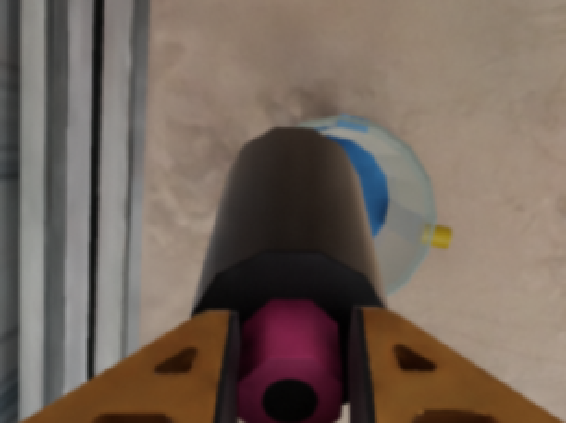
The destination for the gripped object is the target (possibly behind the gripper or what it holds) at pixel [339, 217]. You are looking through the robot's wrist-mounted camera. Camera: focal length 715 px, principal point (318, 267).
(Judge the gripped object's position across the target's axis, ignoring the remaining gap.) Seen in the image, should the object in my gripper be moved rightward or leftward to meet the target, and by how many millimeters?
Rightward, 12.2 mm
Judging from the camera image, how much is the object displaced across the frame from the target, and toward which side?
12.2 mm toward the left
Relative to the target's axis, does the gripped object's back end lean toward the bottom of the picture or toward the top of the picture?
down
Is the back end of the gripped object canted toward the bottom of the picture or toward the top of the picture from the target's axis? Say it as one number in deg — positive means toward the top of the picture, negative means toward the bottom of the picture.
-18
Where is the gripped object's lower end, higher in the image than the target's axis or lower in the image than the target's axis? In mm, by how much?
higher, 7.5 mm
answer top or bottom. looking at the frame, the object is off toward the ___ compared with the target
top
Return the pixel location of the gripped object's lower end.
(292, 190)
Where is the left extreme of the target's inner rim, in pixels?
(251, 217)
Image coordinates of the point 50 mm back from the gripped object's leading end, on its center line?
(291, 287)
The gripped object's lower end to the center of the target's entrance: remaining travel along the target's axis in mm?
Hard to tell from nearly end-on: probably 0 to 19 mm. A side view would settle it.
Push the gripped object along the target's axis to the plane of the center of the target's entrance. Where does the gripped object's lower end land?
(292, 188)
